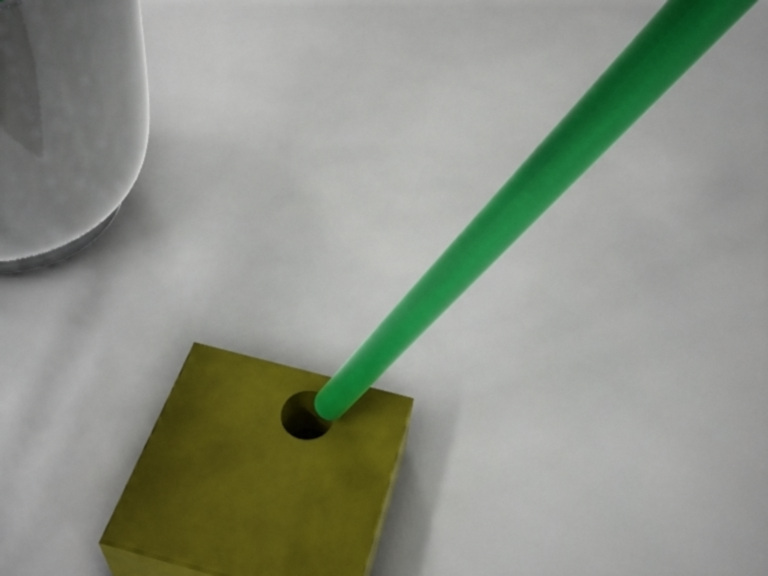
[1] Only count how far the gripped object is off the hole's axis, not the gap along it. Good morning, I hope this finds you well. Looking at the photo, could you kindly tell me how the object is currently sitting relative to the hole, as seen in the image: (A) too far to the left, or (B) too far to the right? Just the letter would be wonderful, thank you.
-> B
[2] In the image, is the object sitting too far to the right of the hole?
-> Yes
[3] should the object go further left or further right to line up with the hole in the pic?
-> further left
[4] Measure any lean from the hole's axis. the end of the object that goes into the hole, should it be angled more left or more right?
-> right
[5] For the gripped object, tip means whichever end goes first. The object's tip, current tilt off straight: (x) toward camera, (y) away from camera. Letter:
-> y
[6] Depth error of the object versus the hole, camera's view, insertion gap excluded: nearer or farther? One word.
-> farther
